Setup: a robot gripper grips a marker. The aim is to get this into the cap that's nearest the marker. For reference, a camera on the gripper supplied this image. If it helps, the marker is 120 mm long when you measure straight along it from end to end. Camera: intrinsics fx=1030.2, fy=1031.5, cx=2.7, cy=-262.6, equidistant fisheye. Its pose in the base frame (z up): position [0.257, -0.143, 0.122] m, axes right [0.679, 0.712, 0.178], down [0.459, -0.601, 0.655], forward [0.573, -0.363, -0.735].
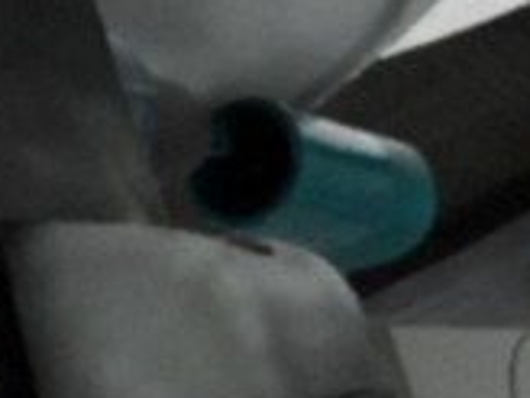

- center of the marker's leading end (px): (217, 141)
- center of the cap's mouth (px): (241, 162)
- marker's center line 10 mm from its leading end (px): (170, 133)
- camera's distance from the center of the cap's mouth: 12.6 cm
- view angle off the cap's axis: 33 deg
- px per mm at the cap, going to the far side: 7.0
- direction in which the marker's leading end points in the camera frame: [0.64, 0.40, 0.66]
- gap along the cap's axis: 10.3 mm
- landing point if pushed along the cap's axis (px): (263, 157)
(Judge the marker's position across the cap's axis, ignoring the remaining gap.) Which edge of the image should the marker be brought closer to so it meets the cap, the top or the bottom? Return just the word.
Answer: bottom
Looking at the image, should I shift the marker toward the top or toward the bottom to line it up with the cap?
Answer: Shift it toward the bottom of the image.
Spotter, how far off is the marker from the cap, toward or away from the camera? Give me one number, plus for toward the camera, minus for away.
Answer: +2.8 mm
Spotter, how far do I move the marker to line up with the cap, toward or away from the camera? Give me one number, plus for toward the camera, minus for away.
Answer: -2.8 mm
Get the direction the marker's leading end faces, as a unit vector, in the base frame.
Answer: [0.99, -0.02, -0.11]
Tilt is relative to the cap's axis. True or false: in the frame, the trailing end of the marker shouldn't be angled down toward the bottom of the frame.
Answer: True
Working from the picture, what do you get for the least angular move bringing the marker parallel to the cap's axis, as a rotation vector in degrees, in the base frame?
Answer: [0, -7, 1]
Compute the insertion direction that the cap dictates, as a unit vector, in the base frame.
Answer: [1.00, -0.01, 0.02]
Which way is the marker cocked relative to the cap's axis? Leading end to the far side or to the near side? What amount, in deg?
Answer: 5 deg to the far side
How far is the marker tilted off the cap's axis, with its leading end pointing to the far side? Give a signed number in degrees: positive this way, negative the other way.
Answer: 5
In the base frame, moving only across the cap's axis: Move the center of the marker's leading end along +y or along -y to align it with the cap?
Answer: -y
